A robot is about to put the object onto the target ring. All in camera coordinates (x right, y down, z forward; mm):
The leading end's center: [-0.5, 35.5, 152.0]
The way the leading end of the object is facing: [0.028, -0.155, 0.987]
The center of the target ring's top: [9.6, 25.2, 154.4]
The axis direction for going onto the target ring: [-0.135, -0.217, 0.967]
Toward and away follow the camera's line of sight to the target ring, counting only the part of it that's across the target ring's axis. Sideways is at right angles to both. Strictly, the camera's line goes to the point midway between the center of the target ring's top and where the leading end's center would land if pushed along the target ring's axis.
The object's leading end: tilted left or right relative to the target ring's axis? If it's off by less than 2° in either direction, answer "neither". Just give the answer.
right

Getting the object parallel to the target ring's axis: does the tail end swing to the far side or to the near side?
far side

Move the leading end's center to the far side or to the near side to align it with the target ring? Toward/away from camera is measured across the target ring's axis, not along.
near side

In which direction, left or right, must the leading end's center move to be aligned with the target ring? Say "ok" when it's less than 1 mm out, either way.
right
